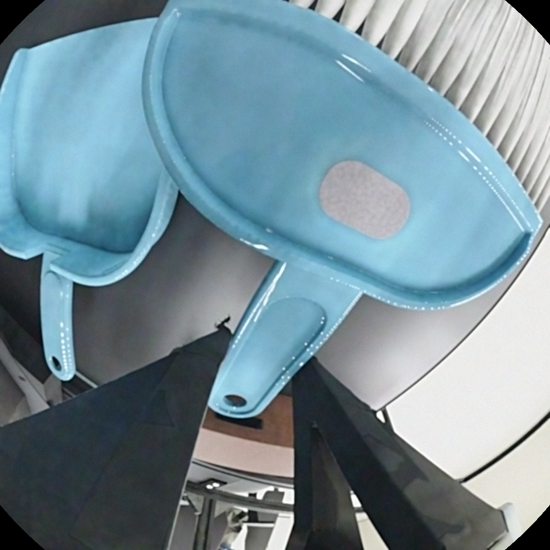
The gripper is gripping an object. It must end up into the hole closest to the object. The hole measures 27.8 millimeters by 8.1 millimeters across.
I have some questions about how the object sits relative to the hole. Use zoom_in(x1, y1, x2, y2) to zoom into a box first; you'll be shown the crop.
zoom_in(0, 200, 330, 530)
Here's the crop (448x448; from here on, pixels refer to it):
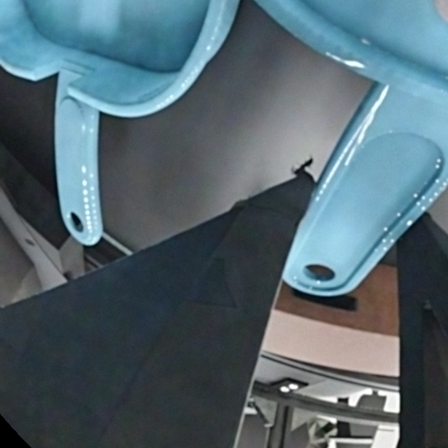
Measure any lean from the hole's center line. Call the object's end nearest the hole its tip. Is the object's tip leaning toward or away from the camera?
It's leaning away from the camera.
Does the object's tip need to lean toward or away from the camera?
It needs to lean toward the camera.
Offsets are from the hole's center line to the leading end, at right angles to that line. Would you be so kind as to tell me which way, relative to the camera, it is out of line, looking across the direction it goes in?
Toward the camera
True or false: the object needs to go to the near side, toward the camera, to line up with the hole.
False
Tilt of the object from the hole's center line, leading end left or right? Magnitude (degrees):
Left, 6°
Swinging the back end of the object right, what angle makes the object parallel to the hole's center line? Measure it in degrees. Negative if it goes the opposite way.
-6
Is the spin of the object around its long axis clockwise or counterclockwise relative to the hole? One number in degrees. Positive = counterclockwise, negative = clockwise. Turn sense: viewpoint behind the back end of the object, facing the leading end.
0
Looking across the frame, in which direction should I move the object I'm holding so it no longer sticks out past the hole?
To the right.
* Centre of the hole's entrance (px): (325, 297)
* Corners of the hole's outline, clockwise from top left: (295, 281), (355, 297), (354, 312), (292, 296)
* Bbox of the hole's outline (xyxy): [292, 281, 355, 312]
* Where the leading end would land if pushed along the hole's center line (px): (292, 312)
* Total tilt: 7°
